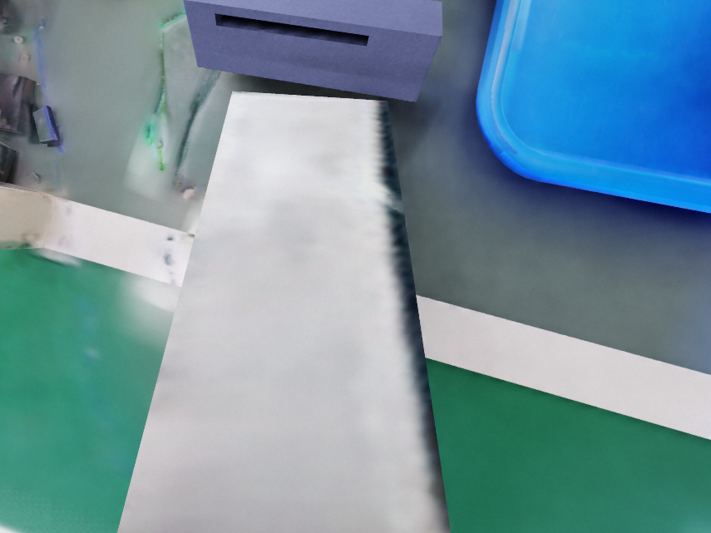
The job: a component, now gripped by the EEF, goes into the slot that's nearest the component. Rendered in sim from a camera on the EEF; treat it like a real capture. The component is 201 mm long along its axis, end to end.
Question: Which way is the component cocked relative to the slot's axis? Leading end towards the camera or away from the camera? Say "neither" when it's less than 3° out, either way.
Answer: Away

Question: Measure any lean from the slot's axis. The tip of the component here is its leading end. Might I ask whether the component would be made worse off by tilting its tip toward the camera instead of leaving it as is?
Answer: No

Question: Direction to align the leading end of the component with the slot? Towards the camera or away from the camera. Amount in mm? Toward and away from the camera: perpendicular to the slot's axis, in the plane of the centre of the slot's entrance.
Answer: 13.6 mm towards

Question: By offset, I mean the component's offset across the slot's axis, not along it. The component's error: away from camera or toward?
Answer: Away from the camera.

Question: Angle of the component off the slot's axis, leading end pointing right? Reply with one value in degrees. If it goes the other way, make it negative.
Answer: -8
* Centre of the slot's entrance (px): (290, 30)
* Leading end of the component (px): (309, 100)
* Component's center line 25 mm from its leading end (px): (307, 133)
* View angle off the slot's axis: 29°
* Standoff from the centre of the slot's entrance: 26.4 mm
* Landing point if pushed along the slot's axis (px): (318, 70)
